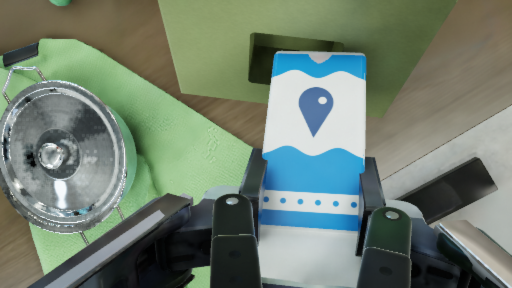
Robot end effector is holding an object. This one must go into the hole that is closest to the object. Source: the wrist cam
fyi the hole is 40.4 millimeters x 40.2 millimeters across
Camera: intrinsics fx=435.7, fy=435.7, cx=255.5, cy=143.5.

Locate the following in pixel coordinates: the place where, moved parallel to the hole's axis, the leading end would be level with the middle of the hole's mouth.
[319, 70]
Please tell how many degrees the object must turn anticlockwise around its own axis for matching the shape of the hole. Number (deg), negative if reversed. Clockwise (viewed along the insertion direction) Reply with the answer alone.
-10
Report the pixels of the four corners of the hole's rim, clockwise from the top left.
[249, 31], [345, 42], [328, 92], [248, 82]
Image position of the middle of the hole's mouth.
[292, 64]
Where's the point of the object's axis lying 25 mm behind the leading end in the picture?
[315, 121]
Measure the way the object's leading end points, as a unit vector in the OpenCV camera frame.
[0.11, -0.91, 0.39]
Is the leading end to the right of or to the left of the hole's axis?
Right
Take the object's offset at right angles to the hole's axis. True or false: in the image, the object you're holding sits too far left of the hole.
False
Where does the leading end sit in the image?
[319, 73]
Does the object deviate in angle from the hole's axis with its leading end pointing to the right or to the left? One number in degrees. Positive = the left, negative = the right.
1
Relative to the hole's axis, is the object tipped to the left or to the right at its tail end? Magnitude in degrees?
1° right
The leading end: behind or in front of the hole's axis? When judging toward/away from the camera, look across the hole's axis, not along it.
Behind
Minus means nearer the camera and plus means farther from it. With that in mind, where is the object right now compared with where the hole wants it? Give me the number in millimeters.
+3.2 mm
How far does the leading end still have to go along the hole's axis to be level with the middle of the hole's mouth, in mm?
1.7 mm
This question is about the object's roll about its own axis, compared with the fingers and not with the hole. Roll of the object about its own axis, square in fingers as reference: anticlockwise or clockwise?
Anticlockwise
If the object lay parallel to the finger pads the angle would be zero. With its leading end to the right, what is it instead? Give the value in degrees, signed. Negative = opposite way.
0
